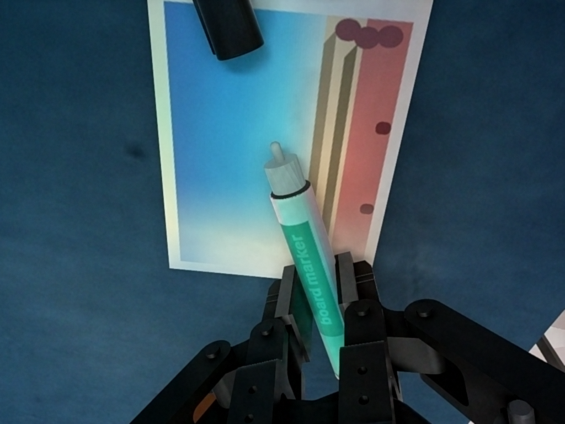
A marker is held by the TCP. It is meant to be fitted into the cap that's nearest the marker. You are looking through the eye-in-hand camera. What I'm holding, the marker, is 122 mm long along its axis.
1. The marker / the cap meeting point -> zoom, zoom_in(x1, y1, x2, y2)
zoom_in(150, 0, 440, 290)
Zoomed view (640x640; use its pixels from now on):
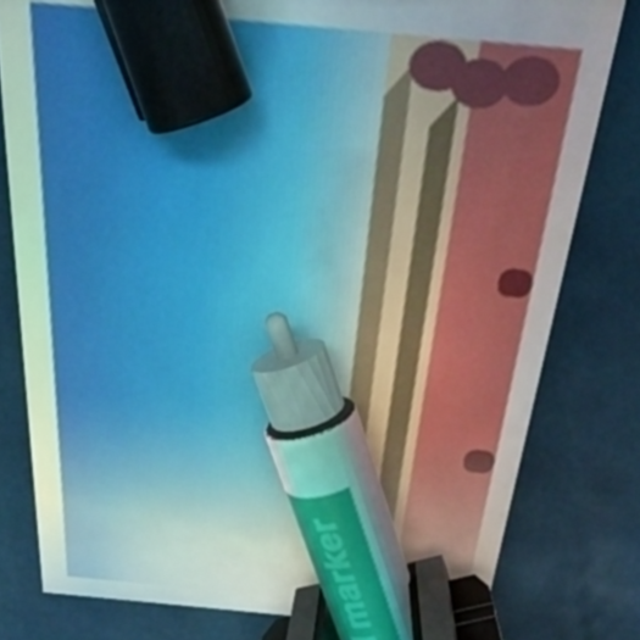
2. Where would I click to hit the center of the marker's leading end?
(273, 312)
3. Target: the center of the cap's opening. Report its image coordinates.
(202, 115)
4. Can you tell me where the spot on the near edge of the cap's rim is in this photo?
(204, 121)
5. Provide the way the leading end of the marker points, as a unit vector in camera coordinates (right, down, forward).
[-0.31, -0.86, -0.41]
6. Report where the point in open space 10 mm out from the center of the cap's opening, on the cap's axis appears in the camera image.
(224, 180)
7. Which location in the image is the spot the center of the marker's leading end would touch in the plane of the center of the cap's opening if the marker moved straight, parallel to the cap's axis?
(206, 120)
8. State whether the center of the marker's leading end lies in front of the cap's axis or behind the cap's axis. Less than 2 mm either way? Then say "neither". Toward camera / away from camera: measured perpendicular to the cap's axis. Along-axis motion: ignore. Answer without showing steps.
In front
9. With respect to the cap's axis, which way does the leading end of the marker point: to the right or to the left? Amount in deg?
0°
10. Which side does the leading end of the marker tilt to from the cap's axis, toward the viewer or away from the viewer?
Away
